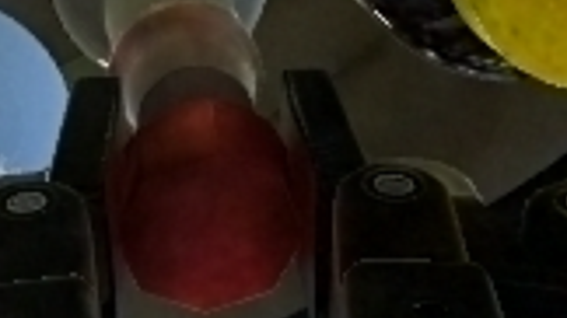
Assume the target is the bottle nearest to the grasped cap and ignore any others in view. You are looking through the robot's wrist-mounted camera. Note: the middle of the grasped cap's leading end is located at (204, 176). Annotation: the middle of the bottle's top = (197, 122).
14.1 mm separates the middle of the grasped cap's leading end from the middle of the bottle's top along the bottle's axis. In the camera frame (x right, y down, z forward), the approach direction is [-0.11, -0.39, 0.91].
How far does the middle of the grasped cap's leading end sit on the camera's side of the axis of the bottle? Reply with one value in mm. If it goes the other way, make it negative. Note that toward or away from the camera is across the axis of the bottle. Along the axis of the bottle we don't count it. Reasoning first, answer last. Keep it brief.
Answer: Leading end at (204, 176), bottle at (197, 122)
Gap along the axis ≈ 14.1 mm
Pushed straight on, it lands at (195, 137)
Its miss has a component of 14.0 px away from the camera
Scale that way ≈ 6.07 px/mm
Offset = 14.0 / 6.07 = 2.3 mm
=> -2.3
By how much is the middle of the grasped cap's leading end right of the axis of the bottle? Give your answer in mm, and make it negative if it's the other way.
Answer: -0.8
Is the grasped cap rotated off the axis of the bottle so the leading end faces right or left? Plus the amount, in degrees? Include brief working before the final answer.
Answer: Leading end at (204, 176)
10 mm back along its center line: (207, 217)
If it were straight, that would be at (212, 208)
The difference has a component of 6.2 px left
At about 7.62 px/mm, that's 6.2 / 7.62 = 0.8 mm
Its back end leans asin(0.8 / 10) = 5° that way, so its leading end points right
=> right, 5°
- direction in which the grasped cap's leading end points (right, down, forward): [-0.05, -0.51, 0.86]
